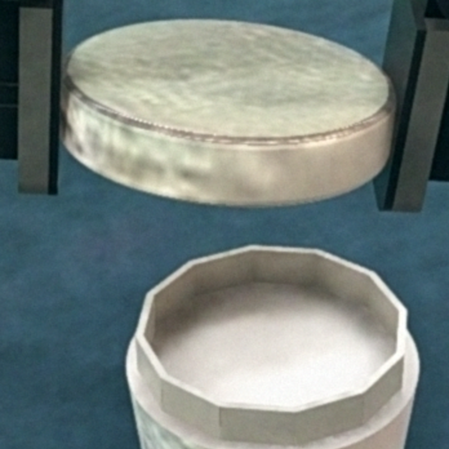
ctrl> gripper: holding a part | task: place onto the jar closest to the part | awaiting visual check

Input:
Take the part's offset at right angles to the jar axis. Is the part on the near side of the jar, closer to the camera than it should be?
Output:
No

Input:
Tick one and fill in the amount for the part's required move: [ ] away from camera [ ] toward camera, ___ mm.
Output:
Toward camera, 0.9 mm

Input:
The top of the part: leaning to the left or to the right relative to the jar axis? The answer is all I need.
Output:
Right

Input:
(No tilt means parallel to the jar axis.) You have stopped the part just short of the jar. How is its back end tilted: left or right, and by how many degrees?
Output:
Right, 5°

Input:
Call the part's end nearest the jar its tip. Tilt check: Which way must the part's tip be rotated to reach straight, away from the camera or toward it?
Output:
The tip must be rotated 8° away from the camera.

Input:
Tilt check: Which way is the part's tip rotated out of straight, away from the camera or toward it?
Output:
The tip is rotated 8° toward the camera.
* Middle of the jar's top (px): (271, 323)
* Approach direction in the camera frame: [0.02, 0.81, 0.59]
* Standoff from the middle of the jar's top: 39.0 mm
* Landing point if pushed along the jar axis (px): (226, 320)
